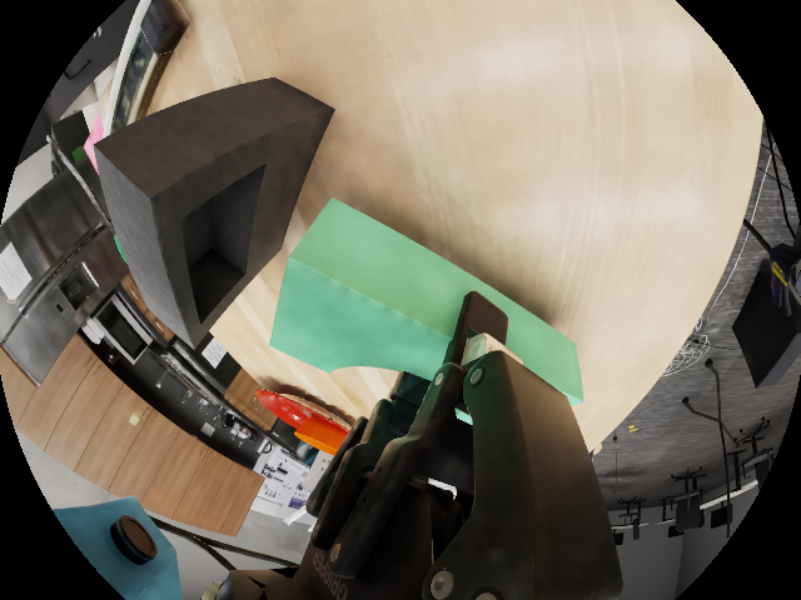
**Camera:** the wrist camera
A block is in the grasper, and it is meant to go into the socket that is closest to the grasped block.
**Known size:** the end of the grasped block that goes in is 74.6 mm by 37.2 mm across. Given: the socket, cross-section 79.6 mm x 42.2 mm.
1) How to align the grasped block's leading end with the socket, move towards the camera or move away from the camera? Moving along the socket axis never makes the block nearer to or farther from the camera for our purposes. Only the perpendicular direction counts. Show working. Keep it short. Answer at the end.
Leading end at [292, 281], socket at [223, 255]
Gap along the axis ≈ 33.1 mm
Pushed straight in, it lands at [237, 241]
Its miss has a component of 3.8 px away from the camera
Scale that way ≈ 0.82 px/mm
Offset = 3.8 / 0.82 = 4.6 mm
Answer: Towards

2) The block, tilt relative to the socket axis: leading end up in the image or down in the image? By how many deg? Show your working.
Leading end at [292, 281]
50 mm back along its center line: [390, 328]
If it were straight, that would be at [383, 342]
The difference has a component of 15.1 px up in the image
At about 2.14 px/mm, that's 15.1 / 2.14 = 7.1 mm
Its rear end leans asin(7.1 / 50) = 8° that way, so its leading end points down in the image
Answer: Down, 8 degrees

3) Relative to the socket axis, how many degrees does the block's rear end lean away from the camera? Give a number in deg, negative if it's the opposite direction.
2
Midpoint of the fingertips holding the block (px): [458, 324]
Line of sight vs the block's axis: 84 degrees
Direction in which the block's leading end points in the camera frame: [-0.86, -0.44, -0.26]
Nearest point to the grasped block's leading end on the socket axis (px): [279, 297]
